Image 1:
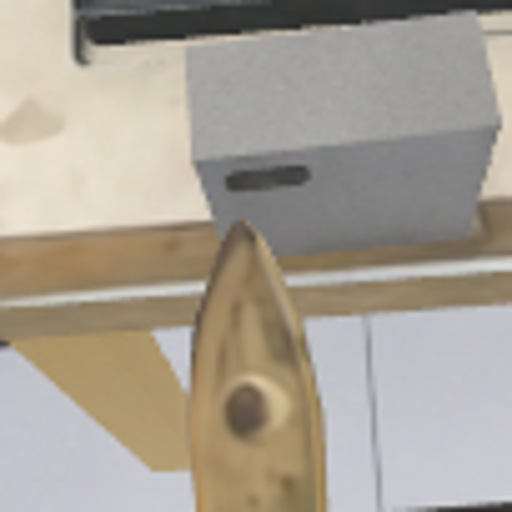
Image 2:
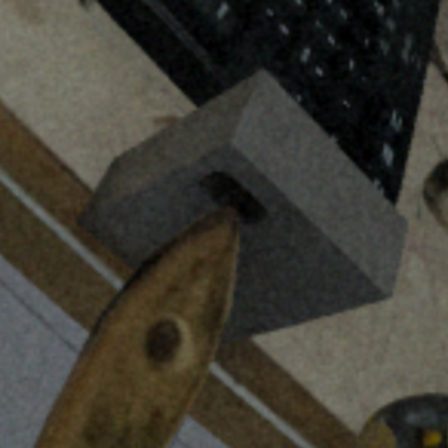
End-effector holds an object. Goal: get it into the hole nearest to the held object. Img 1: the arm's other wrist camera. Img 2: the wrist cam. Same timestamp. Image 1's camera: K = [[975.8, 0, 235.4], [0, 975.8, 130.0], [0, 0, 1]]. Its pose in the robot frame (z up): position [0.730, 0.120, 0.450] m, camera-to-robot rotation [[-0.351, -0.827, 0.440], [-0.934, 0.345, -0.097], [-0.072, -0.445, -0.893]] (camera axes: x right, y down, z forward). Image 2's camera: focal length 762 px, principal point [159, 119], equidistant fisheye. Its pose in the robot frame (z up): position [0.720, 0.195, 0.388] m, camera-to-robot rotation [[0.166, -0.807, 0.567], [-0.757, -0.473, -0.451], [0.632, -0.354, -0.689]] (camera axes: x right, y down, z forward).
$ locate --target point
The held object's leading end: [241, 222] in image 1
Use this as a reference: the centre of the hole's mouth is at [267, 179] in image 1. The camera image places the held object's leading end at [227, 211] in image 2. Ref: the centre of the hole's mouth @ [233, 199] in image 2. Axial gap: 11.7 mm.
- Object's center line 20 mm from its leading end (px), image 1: [249, 333]
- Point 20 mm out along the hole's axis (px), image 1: [277, 278]
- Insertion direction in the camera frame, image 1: [-0.08, -0.89, 0.45]
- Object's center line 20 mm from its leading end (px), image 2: [187, 290]
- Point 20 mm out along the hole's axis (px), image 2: [202, 268]
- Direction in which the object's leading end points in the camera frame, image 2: [0.42, -0.66, 0.62]
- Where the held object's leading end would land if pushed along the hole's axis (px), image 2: [245, 170]
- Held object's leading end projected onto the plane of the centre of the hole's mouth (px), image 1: [236, 163]

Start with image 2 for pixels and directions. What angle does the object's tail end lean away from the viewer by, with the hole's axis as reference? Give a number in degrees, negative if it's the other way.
3

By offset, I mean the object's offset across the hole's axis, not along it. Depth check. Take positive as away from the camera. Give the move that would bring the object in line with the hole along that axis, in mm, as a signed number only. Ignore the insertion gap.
+10.2

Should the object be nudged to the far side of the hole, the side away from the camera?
Yes

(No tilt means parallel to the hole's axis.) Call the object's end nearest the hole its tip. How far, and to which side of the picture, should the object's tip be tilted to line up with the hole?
3° to the left

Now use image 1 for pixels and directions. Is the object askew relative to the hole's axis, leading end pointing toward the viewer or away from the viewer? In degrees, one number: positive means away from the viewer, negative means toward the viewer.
-4
